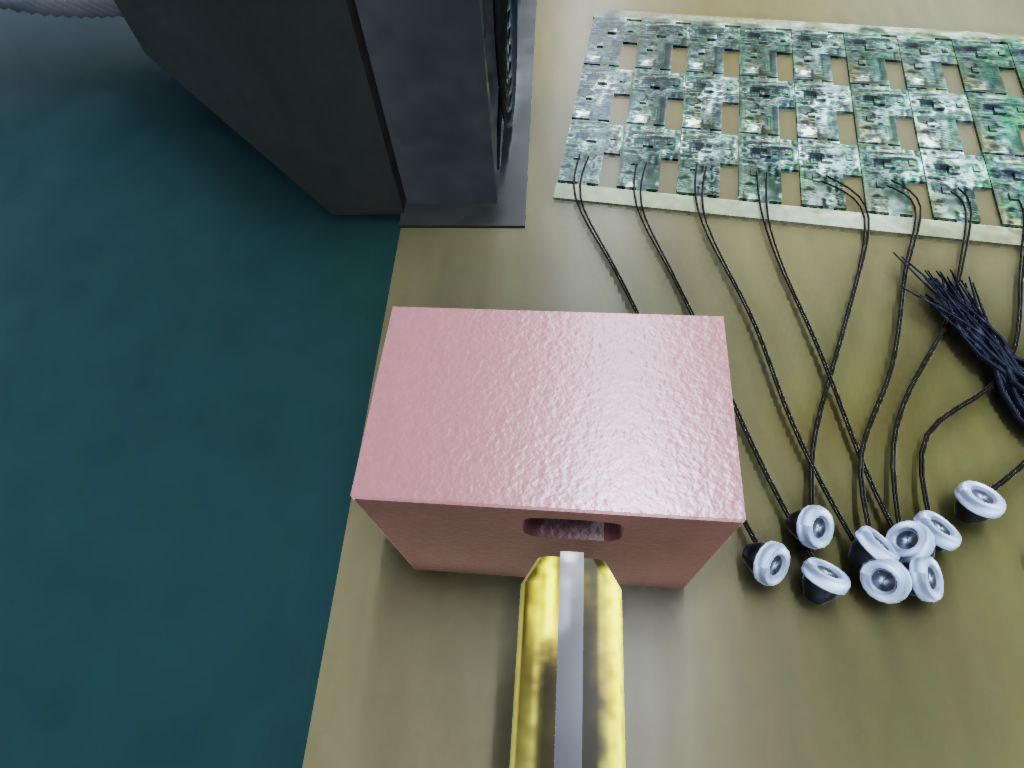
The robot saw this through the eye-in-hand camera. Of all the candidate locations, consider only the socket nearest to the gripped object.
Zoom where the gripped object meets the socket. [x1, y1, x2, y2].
[280, 318, 730, 768]
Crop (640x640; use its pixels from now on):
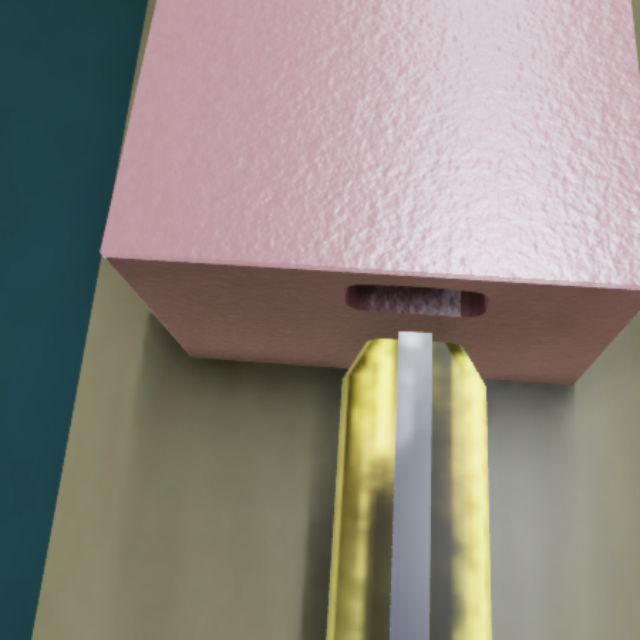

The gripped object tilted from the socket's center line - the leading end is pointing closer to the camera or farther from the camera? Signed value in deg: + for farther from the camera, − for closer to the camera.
1

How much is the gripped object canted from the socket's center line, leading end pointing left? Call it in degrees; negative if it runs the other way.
1

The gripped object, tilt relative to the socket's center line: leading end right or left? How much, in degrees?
Left, 1°

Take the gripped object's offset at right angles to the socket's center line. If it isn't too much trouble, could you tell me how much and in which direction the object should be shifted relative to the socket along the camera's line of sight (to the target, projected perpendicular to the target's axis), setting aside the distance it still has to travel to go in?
10 mm away from the camera

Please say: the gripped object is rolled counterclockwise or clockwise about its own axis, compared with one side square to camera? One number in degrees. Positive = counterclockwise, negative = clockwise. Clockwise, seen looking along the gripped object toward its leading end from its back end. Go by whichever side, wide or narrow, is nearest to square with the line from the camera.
-2

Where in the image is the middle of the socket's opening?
(415, 301)

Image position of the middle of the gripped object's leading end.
(414, 344)

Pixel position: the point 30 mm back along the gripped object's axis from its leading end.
(408, 596)

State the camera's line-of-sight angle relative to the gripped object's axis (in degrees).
75°

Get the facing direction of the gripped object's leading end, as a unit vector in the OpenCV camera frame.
[0.07, -0.86, 0.51]

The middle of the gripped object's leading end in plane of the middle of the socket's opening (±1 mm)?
No

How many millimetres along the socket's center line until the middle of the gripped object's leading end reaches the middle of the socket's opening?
9 mm

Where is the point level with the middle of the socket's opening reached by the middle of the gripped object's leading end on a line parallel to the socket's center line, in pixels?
(416, 280)

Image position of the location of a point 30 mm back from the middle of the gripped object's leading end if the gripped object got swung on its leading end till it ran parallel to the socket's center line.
(405, 596)

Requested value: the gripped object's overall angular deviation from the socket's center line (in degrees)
1°
